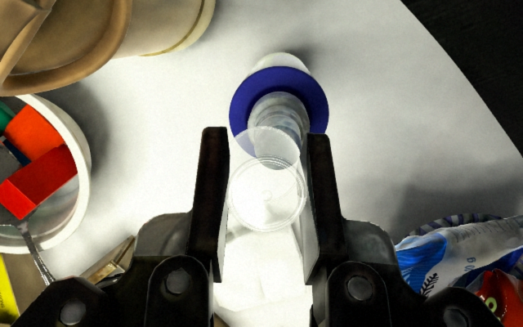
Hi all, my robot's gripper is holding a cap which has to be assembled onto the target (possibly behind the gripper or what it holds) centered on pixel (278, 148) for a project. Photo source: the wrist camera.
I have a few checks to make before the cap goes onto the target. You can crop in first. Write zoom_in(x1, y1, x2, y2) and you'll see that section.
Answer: zoom_in(180, 90, 330, 240)
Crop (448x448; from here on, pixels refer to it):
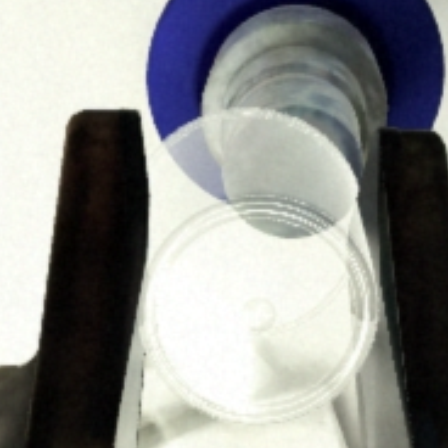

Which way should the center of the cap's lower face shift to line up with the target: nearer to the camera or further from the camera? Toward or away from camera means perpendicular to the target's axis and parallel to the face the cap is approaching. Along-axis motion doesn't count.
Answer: nearer

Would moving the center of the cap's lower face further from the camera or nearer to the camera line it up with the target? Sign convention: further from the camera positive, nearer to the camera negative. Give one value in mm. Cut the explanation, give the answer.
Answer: -3.1

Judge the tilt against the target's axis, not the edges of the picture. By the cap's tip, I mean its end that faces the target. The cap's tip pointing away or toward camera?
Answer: away

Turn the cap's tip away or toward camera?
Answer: toward

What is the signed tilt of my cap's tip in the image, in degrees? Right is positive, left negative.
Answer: -3.8°

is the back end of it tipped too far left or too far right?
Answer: right

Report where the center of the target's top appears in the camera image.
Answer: [293, 175]

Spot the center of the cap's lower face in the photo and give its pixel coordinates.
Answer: [246, 225]

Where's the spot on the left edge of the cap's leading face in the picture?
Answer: [127, 219]

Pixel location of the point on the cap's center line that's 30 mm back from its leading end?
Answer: [257, 305]

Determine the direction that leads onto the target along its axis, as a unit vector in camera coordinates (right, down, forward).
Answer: [0.04, -0.34, 0.94]

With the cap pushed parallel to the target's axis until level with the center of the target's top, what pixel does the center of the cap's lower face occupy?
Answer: [249, 197]
